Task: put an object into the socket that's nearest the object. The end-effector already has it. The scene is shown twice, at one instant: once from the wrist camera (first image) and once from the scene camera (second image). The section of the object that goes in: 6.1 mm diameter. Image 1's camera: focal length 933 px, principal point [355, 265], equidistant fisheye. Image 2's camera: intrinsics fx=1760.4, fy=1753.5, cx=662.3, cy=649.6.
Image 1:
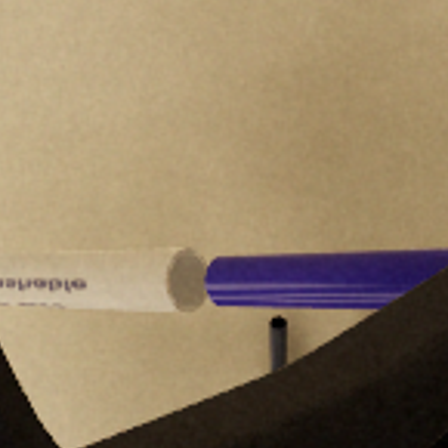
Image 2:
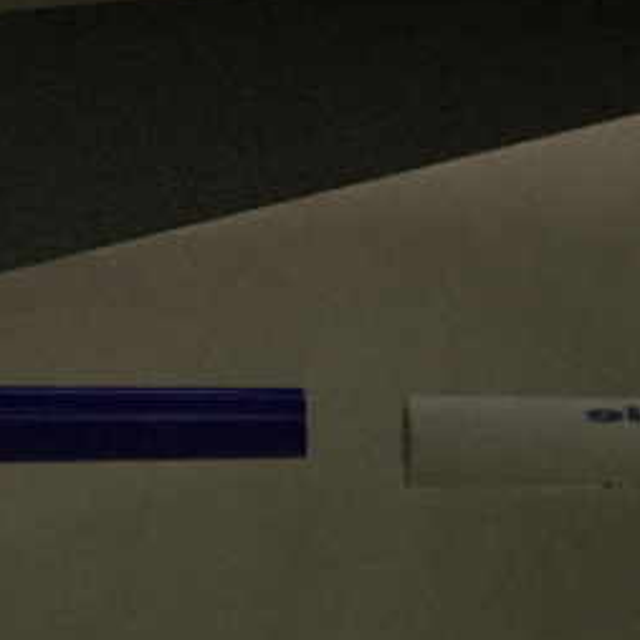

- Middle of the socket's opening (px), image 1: [188, 280]
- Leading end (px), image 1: [222, 281]
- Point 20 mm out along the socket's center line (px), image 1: [315, 281]
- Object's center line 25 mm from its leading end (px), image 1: [406, 279]
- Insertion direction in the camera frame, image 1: [-0.83, 0.01, 0.56]
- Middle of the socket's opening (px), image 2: [406, 443]
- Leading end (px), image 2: [304, 423]
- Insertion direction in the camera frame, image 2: [0.97, -0.03, 0.26]
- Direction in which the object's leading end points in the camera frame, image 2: [0.97, -0.04, 0.26]
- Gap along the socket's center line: 8.9 mm
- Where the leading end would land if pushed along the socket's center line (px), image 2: [410, 423]
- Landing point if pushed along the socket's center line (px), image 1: [168, 280]
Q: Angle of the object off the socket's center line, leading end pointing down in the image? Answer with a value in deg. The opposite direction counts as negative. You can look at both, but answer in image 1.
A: 1
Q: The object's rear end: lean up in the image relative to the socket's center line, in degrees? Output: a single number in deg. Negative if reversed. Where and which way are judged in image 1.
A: 1
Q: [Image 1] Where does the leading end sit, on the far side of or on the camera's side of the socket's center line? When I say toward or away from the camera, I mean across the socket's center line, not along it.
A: Camera's side
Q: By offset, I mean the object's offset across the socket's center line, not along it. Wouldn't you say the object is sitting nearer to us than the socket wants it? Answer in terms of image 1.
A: Yes
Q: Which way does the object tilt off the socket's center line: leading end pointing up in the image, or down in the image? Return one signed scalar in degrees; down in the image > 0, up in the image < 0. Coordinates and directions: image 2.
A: -1
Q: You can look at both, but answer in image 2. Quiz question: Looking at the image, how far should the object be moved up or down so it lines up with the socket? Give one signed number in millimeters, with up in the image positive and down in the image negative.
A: -1.7 mm
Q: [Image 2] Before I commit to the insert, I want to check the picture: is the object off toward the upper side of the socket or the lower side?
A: It's off toward the upper side in the picture.
